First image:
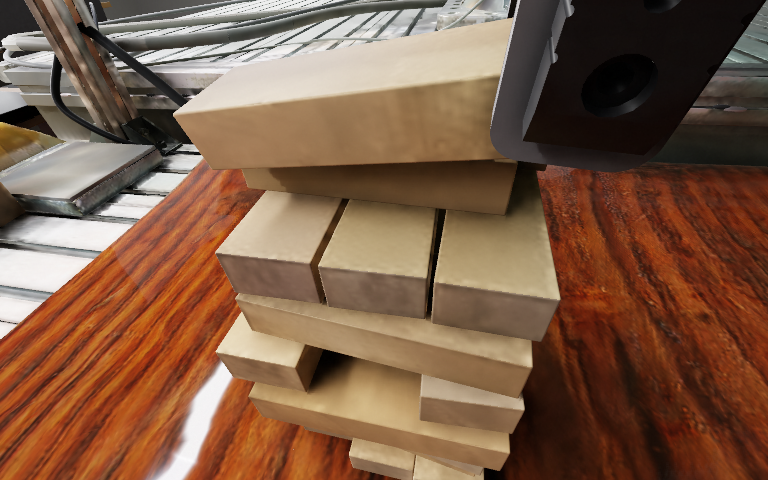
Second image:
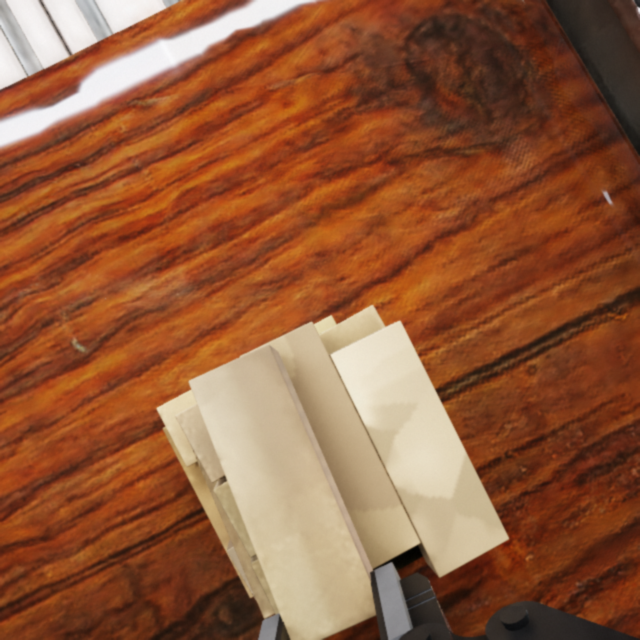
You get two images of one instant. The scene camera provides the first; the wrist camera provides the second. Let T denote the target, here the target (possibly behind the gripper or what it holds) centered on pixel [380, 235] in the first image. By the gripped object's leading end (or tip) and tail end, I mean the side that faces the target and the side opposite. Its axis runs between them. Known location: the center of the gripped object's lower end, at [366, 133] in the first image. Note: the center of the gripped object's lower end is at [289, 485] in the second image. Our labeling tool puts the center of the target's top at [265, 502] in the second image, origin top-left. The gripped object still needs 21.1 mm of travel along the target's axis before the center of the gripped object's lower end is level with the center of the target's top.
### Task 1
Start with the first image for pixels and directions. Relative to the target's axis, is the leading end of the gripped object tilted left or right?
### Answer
right
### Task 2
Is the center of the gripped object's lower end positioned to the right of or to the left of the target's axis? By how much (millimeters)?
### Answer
1.4 mm left
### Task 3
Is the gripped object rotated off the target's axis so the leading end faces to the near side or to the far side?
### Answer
far side
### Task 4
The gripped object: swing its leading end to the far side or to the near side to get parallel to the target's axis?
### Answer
near side
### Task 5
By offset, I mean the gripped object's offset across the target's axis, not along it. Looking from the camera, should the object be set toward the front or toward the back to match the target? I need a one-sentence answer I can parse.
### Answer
It should be set toward the front.
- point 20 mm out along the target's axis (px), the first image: [375, 161]
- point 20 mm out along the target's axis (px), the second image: [264, 517]
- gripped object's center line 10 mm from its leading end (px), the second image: [284, 488]
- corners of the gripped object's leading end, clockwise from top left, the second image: [203, 384], [278, 350], [384, 595], [302, 632]
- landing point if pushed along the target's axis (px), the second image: [287, 473]
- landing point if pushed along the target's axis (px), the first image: [372, 208]
